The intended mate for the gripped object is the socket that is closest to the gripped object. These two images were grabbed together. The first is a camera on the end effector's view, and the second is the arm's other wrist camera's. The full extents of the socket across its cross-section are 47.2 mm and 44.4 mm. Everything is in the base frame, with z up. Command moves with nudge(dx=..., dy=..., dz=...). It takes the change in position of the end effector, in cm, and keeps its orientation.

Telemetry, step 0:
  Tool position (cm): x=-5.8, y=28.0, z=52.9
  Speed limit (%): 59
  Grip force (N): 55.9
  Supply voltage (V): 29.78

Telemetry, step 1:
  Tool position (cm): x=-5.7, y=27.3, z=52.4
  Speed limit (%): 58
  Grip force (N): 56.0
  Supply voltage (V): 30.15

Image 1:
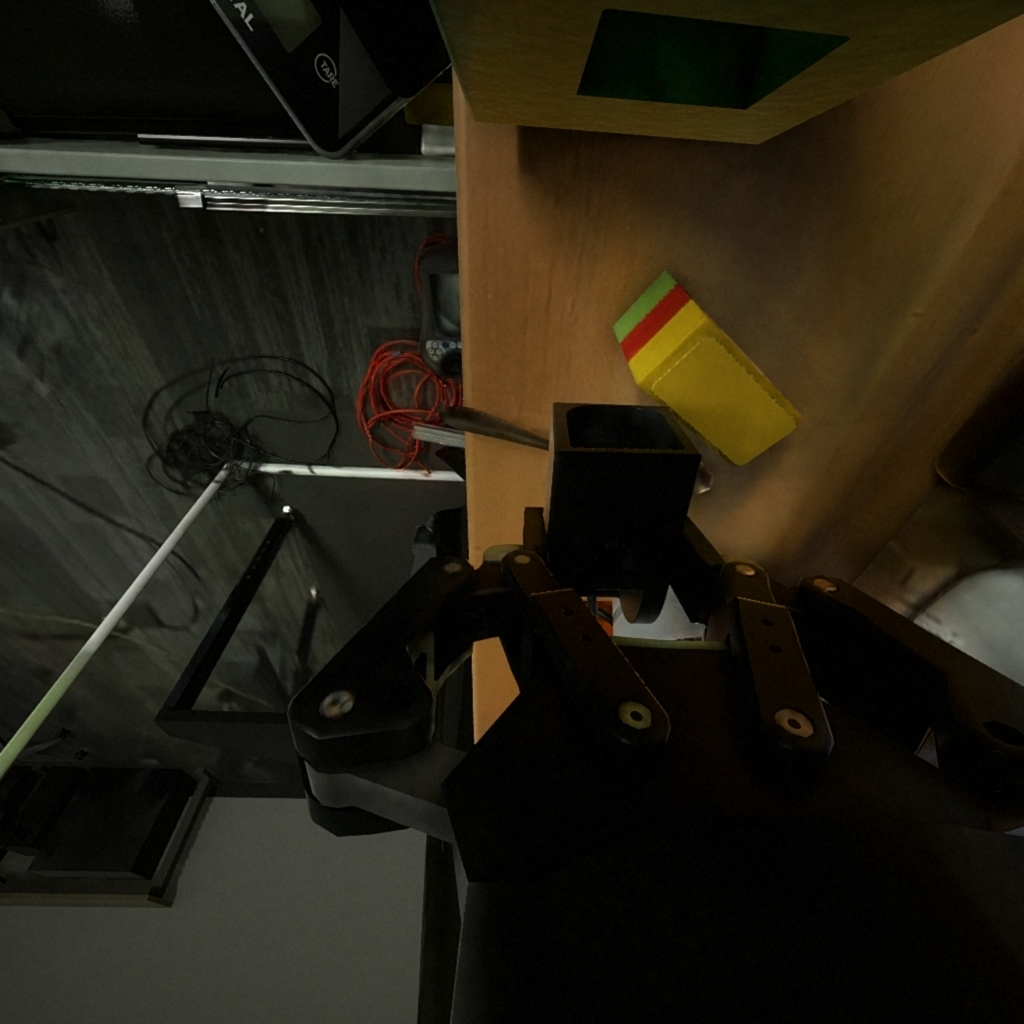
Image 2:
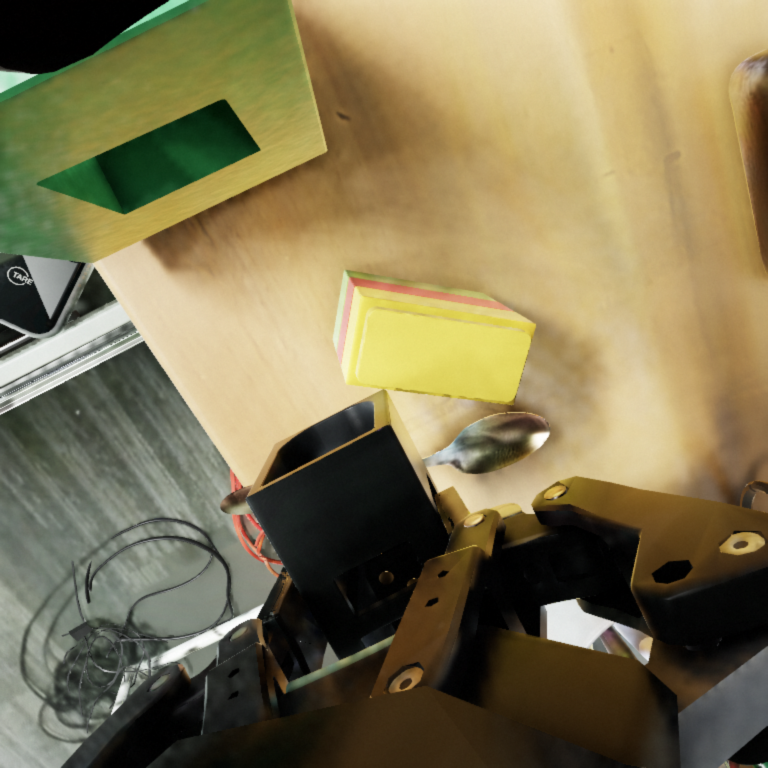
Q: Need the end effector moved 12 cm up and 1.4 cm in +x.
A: nudge(dx=1.4, dy=0.0, dz=12.0)
